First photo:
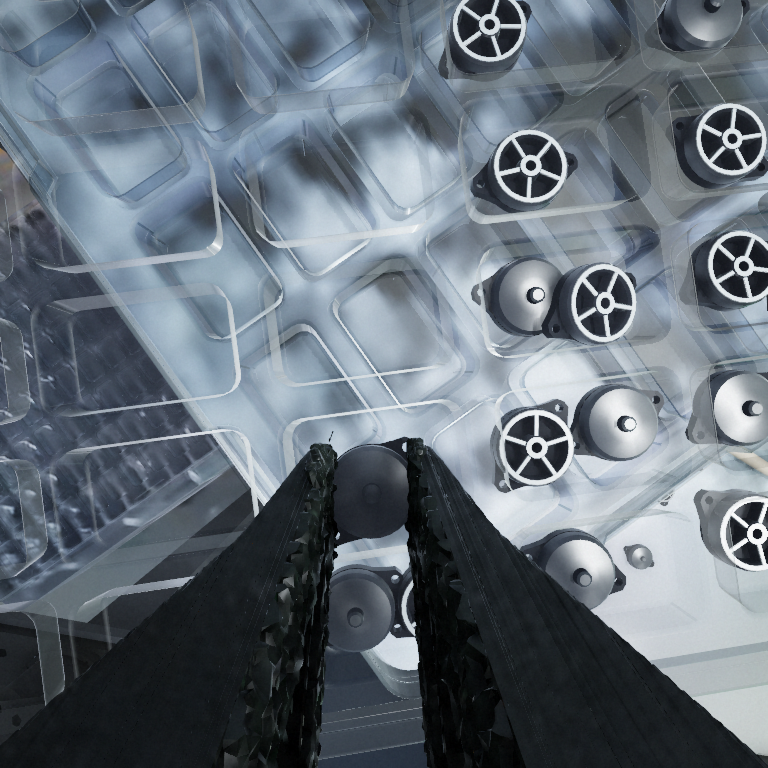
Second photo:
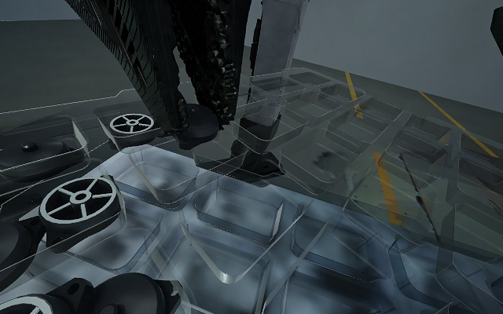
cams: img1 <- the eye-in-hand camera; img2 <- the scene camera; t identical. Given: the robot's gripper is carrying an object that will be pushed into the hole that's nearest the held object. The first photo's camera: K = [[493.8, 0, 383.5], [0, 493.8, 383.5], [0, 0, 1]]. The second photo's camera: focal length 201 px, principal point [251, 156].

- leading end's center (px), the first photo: [371, 489]
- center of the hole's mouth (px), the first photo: [379, 466]
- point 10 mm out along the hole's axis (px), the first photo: [380, 473]
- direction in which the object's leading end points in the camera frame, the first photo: [-0.04, 0.10, 0.99]
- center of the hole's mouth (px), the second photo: [194, 147]
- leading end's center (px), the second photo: [194, 127]
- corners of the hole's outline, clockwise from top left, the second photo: [122, 148], [215, 120], [253, 147], [158, 193]
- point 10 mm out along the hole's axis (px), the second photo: [193, 126]
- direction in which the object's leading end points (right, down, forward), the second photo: [-0.22, 0.72, 0.66]
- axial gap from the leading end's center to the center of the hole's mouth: 7 mm
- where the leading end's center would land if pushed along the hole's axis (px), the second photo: [194, 141]
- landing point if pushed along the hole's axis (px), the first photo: [370, 483]
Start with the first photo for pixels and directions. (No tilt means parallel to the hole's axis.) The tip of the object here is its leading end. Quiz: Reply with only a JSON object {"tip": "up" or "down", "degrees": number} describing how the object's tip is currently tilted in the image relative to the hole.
{"tip": "down", "degrees": 5}
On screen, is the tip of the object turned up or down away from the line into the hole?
down
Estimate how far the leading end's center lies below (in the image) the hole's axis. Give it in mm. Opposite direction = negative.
4
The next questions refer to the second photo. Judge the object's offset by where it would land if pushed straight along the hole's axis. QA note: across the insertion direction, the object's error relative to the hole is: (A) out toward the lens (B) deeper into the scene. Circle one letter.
B
